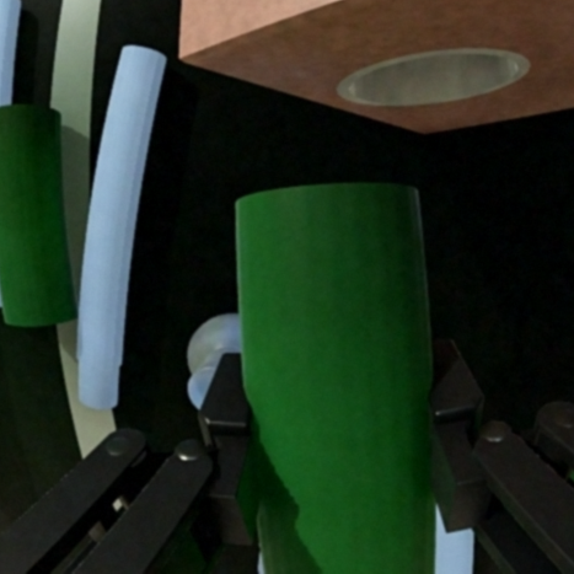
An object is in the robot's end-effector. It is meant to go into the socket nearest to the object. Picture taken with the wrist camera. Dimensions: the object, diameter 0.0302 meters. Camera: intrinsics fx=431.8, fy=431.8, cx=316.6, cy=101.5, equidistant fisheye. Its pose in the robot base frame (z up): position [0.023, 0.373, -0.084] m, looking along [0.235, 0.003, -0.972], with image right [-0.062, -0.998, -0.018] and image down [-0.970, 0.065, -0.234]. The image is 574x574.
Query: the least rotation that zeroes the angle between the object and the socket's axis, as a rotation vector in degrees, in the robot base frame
[0, -8, 0]
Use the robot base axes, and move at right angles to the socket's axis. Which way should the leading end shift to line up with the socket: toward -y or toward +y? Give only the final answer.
-y
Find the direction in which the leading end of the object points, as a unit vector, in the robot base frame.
[0.99, 0.00, -0.15]
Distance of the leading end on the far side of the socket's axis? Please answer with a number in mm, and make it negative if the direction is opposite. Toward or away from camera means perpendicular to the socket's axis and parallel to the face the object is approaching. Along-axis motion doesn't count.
-12.7
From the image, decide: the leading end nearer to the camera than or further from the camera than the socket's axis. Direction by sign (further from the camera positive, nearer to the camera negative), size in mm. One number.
-12.7
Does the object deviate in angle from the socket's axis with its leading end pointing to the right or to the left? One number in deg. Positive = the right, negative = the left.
-1
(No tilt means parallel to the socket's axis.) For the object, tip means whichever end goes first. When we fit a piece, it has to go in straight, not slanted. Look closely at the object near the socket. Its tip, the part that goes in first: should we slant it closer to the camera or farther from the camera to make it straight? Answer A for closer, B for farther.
A
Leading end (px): [327, 201]
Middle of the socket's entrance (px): [434, 82]
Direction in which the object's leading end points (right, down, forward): [-0.06, -0.93, 0.37]
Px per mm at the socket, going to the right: 4.8
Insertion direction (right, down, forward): [-0.06, -0.97, 0.23]
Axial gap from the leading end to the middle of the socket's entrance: 21.8 mm
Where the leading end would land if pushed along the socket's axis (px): [318, 76]
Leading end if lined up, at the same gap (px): [446, 191]
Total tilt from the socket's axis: 8°
